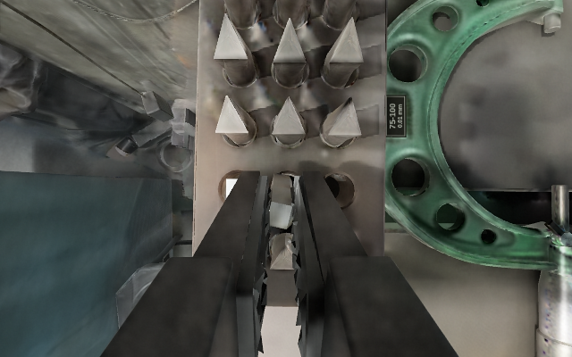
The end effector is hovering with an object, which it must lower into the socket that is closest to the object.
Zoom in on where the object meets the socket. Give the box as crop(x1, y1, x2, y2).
crop(240, 130, 340, 230)
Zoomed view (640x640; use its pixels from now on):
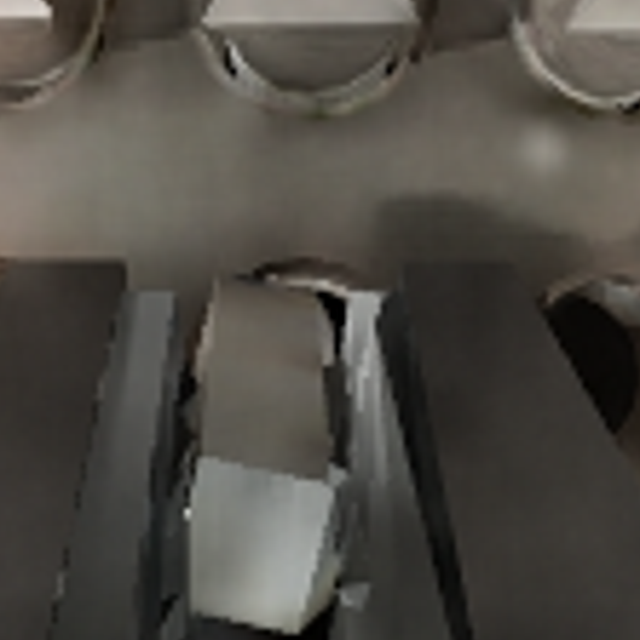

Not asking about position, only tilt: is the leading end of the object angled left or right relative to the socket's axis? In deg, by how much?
left, 1°

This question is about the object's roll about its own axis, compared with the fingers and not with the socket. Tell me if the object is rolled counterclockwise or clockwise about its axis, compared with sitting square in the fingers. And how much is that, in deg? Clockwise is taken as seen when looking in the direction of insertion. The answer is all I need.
clockwise, 13°

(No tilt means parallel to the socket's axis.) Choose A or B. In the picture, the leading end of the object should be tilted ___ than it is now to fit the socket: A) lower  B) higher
A

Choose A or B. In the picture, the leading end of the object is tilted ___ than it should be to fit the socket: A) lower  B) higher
B

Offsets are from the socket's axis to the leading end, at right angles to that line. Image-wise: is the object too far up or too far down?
Too far up

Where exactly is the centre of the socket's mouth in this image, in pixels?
(303, 383)

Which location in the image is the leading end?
(262, 338)

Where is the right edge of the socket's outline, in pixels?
(418, 383)

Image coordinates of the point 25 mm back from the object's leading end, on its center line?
(262, 531)

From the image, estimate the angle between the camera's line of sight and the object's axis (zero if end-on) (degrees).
17°

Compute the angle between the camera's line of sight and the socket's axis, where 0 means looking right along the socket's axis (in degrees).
1°

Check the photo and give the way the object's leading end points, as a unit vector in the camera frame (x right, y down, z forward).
[-0.02, -0.27, 0.96]

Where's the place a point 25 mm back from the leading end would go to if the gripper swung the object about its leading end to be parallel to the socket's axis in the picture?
(249, 332)

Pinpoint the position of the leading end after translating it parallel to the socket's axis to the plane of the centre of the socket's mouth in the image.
(264, 338)
